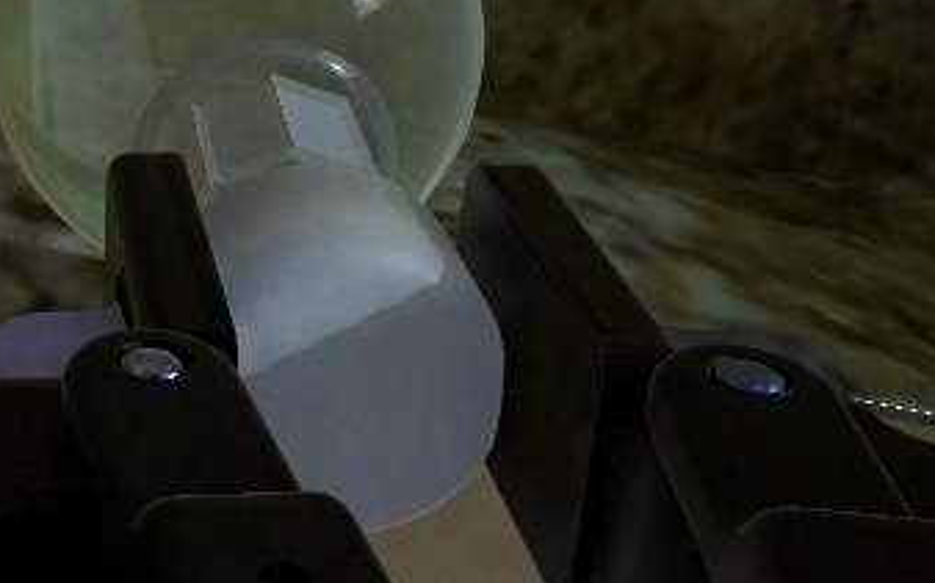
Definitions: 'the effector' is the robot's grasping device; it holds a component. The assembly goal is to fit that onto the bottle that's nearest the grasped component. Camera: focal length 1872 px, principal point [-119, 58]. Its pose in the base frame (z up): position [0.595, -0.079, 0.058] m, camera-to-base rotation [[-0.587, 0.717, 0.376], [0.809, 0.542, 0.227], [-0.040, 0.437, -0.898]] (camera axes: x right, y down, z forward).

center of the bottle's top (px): [289, 246]
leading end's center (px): [309, 304]
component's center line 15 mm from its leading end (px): [338, 376]
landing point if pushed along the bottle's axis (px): [287, 232]
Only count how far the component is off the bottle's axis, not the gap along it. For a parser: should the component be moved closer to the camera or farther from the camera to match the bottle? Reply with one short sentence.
It should be moved farther from the camera.
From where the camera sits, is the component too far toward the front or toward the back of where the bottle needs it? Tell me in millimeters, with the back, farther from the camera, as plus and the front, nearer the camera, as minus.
-1.6 mm
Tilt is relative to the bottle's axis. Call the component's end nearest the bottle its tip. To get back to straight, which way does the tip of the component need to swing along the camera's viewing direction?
Toward the camera
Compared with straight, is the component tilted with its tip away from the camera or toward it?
It's tilted with its tip away from the camera.
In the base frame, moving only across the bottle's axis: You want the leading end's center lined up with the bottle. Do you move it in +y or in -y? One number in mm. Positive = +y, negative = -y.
+1.1
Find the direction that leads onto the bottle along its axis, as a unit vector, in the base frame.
[0.00, 0.00, -1.00]
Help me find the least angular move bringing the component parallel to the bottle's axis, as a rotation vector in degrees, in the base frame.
[-6, 7, 0]
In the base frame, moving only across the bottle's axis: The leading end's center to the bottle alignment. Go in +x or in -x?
+x
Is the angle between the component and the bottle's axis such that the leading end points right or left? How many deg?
left, 2°
